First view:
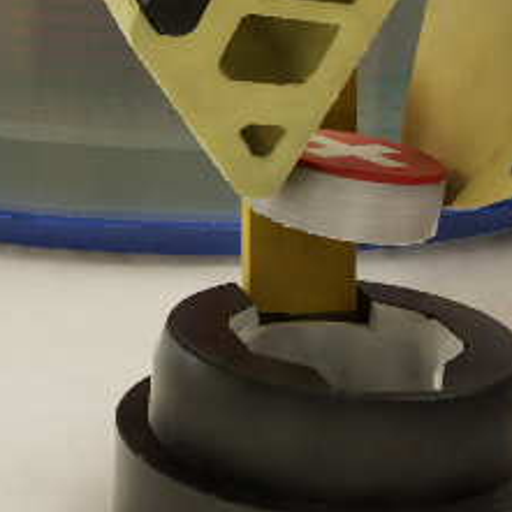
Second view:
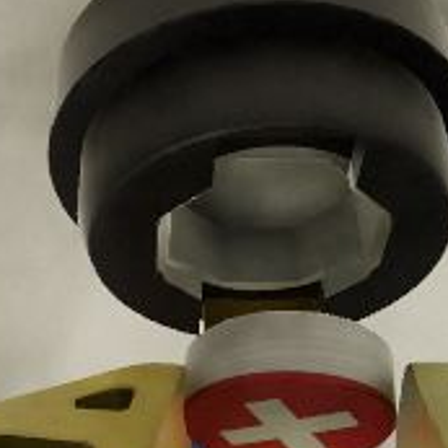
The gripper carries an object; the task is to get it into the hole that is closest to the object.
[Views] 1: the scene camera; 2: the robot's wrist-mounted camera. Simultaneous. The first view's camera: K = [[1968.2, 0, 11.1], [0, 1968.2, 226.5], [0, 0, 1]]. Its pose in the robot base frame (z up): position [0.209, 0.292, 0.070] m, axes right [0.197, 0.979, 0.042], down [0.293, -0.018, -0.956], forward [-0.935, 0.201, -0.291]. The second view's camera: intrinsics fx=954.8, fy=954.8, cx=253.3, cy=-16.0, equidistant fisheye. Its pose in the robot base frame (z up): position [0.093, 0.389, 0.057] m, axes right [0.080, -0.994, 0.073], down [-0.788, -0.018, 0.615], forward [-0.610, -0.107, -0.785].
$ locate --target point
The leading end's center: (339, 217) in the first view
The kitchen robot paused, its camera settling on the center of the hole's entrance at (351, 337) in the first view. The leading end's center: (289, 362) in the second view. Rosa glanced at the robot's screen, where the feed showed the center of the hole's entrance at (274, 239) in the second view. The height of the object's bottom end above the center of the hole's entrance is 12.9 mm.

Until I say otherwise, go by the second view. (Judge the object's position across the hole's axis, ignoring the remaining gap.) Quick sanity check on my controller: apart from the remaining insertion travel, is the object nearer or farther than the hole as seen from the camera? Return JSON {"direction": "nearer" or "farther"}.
{"direction": "farther"}

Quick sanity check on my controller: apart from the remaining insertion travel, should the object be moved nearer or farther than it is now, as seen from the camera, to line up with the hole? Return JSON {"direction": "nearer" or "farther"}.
{"direction": "nearer"}

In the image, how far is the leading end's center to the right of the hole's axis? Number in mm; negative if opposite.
0

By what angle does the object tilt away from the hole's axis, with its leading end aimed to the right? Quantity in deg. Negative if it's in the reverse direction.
+6

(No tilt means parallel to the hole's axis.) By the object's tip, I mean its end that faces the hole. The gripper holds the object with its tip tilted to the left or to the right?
The tip is tilted to the right.
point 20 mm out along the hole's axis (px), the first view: (367, 169)
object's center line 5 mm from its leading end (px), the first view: (347, 175)
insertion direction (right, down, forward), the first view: [-0.04, 0.96, 0.29]
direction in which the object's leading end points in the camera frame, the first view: [-0.14, 0.96, 0.25]
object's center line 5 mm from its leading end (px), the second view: (288, 403)
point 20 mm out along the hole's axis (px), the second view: (292, 399)
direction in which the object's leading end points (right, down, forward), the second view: [0.03, -0.62, 0.78]
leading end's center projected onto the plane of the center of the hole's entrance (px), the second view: (278, 264)
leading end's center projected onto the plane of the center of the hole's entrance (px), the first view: (329, 323)
